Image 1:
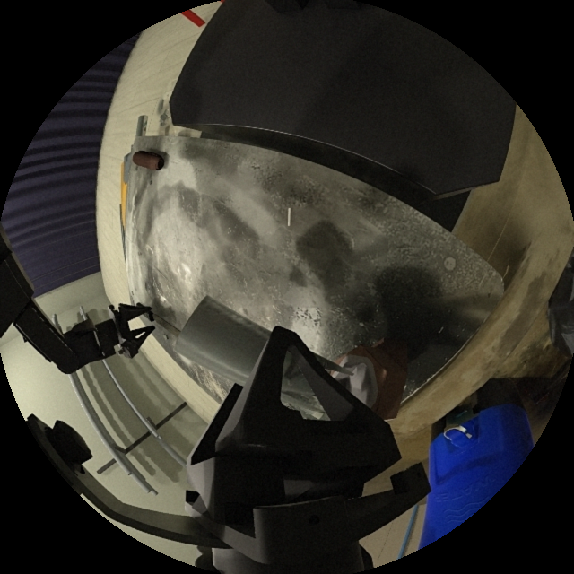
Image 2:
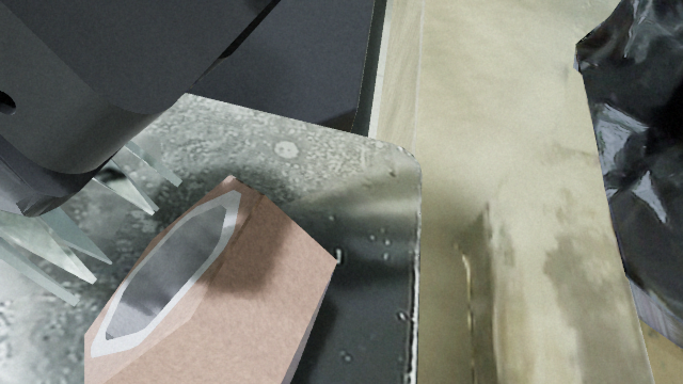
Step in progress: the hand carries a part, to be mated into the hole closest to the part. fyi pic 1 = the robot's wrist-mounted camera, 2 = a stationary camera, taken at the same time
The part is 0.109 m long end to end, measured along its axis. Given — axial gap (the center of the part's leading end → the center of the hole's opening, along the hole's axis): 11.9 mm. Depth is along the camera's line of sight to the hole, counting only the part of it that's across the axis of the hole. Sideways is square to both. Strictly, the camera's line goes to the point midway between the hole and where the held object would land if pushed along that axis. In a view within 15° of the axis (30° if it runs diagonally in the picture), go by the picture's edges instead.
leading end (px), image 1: (337, 392)
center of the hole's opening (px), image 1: (351, 387)
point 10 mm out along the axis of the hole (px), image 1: (341, 386)
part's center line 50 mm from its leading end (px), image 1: (276, 368)
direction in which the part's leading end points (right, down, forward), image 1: [0.84, 0.50, 0.21]
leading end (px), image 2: (131, 244)
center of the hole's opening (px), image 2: (166, 270)
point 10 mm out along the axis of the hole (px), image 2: (135, 245)
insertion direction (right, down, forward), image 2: [0.65, 0.64, 0.40]
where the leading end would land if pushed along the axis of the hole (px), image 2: (169, 273)
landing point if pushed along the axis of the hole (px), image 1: (349, 393)
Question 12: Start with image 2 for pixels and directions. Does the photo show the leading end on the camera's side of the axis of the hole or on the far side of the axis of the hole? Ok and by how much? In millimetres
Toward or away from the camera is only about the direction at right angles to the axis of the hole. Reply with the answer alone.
camera's side, 4.4 mm
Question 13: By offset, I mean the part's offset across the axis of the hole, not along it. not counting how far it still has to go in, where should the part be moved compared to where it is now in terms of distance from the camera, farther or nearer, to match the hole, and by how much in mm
farther, 4.4 mm
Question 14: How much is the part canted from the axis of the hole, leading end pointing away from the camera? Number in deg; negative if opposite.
-11
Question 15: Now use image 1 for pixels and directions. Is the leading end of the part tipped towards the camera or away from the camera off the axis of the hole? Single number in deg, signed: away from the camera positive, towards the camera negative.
-1
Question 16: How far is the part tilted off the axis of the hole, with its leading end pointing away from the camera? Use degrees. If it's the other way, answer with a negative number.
-1
